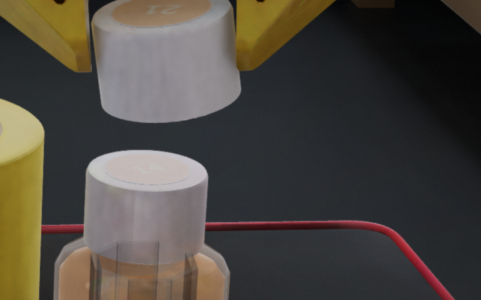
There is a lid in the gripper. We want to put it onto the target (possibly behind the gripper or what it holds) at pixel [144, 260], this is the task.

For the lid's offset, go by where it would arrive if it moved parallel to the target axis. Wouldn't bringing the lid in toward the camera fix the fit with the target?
No
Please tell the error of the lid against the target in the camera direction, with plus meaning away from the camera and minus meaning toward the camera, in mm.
-1.0 mm
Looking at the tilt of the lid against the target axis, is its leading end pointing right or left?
right
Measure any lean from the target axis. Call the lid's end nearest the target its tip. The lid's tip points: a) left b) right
b
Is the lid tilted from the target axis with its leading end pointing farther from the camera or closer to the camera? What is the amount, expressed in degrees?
farther, 2.9°
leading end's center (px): [171, 97]
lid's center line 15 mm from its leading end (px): [163, 27]
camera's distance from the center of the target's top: 41.0 cm
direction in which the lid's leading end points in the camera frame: [0.09, 0.92, 0.38]
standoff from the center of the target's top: 3.64 cm
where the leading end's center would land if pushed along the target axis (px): [162, 263]
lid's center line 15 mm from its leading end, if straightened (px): [175, 26]
